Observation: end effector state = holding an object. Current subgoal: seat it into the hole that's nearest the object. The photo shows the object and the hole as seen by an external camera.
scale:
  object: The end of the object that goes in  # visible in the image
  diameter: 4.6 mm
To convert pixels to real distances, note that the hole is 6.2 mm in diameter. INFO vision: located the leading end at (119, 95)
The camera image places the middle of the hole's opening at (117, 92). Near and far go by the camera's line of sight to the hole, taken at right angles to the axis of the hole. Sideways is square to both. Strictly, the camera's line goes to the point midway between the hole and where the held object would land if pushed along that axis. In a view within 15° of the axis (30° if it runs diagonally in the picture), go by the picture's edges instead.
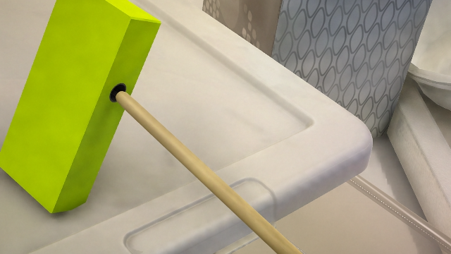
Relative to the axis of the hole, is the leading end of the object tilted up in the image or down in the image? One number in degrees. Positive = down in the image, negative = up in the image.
-6

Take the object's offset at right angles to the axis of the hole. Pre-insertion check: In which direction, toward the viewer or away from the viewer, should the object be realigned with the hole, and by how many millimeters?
Away from the viewer, 2.3 mm
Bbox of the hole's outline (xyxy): [110, 84, 125, 101]
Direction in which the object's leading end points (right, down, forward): [-0.68, -0.59, 0.44]
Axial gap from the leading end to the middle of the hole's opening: 2.8 mm
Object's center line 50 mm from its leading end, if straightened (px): (232, 178)
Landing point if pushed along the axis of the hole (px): (113, 90)
